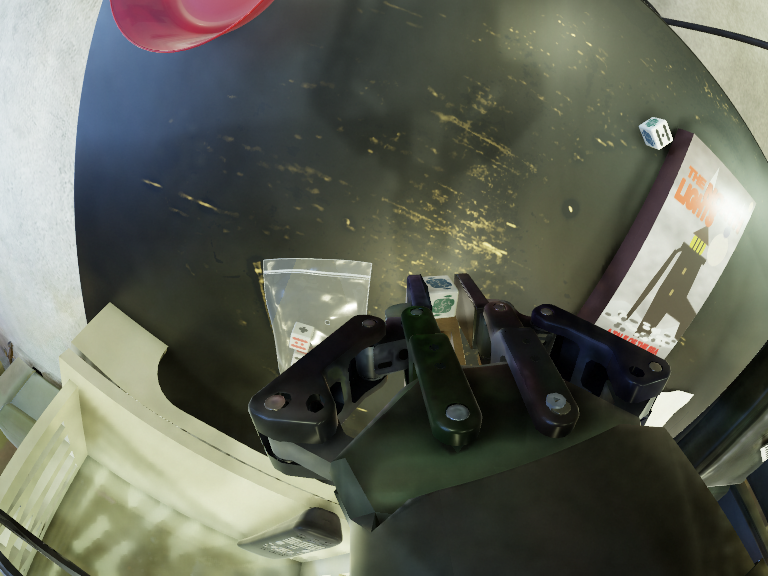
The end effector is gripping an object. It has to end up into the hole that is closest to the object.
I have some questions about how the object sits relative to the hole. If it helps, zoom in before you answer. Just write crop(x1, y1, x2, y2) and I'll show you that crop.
crop(350, 240, 500, 390)
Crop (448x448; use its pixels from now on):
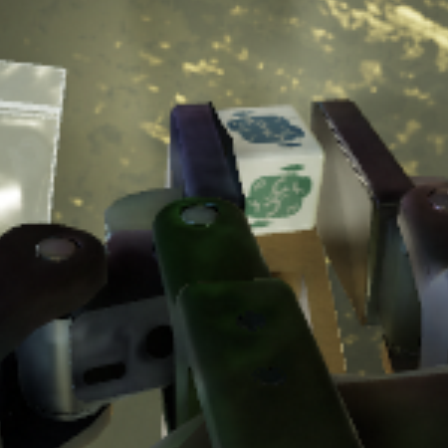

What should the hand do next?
Roll the object 13° clockwise, as seen from its back end. Shift the object 0.2 cm right and 0.4 cm away from the camera. Then guide it straight in.

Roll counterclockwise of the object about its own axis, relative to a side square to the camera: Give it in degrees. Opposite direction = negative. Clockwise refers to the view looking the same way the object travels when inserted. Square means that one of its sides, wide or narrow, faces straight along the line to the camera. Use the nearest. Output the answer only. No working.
22

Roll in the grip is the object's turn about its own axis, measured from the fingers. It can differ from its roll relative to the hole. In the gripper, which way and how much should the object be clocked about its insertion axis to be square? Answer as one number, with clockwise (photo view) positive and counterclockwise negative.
8°
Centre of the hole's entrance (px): (255, 303)
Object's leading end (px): (256, 209)
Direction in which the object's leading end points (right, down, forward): [-0.03, 0.85, 0.52]
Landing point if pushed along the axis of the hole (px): (241, 317)
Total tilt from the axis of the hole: 0°
